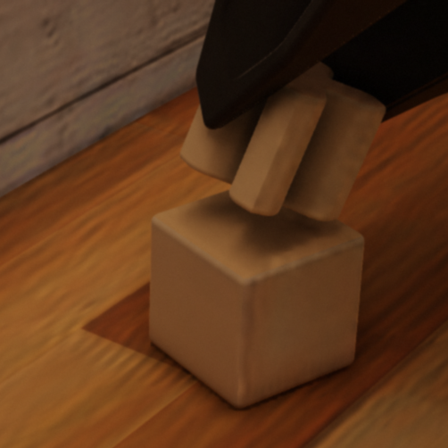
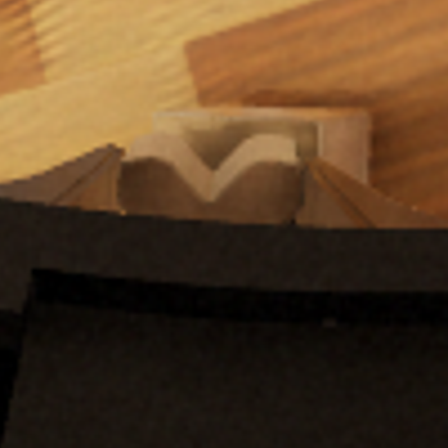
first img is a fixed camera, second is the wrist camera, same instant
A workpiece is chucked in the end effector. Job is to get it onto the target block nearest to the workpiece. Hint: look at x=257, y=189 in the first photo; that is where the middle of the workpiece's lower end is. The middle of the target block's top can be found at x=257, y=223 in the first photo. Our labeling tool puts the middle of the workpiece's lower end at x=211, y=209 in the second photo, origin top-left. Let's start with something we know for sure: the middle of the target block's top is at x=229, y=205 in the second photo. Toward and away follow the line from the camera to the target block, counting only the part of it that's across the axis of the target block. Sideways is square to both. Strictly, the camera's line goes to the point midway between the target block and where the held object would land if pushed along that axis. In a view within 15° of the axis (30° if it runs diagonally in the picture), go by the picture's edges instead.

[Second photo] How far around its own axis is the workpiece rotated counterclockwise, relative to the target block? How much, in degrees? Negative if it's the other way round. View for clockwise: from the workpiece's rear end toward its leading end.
0
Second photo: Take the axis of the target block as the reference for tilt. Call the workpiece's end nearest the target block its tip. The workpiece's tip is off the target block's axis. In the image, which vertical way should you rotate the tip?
Down
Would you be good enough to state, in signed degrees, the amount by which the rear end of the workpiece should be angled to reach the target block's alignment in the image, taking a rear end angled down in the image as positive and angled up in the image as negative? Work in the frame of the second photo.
-11°
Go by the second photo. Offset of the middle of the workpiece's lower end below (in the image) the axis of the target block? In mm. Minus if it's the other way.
0
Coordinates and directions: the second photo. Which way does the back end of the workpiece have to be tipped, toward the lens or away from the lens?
Away from the lens
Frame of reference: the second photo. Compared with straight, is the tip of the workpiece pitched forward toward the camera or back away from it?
The tip is pitched back away from the camera.
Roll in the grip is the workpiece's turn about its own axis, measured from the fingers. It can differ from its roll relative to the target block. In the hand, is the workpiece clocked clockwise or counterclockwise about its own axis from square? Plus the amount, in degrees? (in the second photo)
Counterclockwise, 3°
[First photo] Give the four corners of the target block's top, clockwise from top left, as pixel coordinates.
x=148, y=212, x=268, y=173, x=368, y=234, x=244, y=279
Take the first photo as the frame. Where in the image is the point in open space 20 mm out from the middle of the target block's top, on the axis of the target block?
x=262, y=130
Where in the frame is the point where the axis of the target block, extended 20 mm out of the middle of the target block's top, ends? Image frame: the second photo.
x=177, y=221
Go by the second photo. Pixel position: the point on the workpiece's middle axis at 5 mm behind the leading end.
x=210, y=216
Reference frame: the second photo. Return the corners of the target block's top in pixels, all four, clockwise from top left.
x=149, y=110, x=321, y=119, x=316, y=302, x=142, y=283
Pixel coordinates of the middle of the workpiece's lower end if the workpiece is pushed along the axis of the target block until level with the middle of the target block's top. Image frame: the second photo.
x=229, y=204
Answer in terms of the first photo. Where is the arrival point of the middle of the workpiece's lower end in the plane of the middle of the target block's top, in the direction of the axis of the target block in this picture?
x=255, y=223
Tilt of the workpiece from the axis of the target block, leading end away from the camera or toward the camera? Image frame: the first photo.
Toward
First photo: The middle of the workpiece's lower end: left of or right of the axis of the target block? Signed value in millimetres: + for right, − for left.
0
